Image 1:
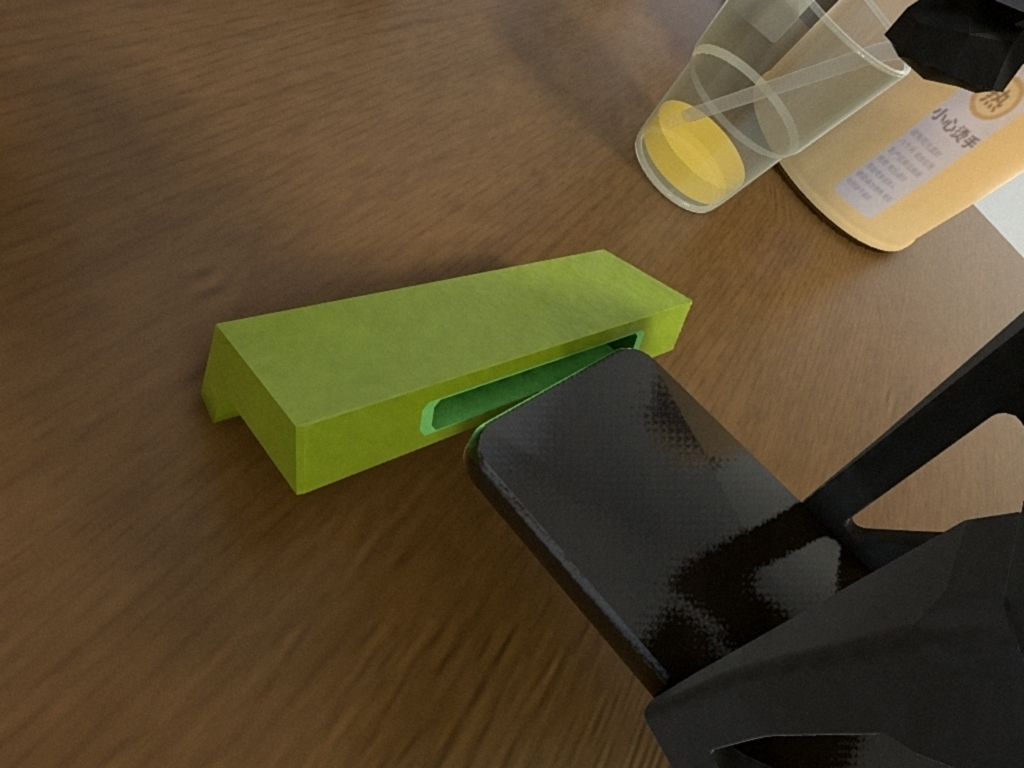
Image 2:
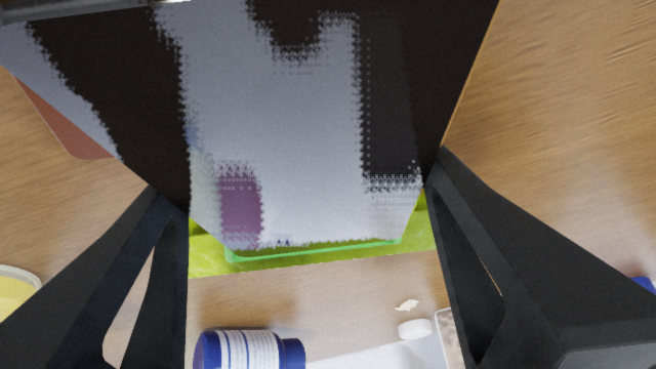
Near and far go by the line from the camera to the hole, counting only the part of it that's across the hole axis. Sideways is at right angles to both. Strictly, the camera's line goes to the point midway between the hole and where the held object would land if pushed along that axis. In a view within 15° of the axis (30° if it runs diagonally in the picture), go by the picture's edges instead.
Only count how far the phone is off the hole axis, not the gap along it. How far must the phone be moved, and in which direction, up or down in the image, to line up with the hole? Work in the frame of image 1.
1.8 mm up

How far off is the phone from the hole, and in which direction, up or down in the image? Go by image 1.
1.8 mm down

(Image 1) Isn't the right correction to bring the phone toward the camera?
No

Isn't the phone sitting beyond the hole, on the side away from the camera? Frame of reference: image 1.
No

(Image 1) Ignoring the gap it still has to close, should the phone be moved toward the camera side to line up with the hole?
No

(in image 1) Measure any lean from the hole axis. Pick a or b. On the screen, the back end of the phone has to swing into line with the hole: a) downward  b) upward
b

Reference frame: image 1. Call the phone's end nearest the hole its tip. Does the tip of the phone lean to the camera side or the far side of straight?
It leans to the camera side, by 16°.
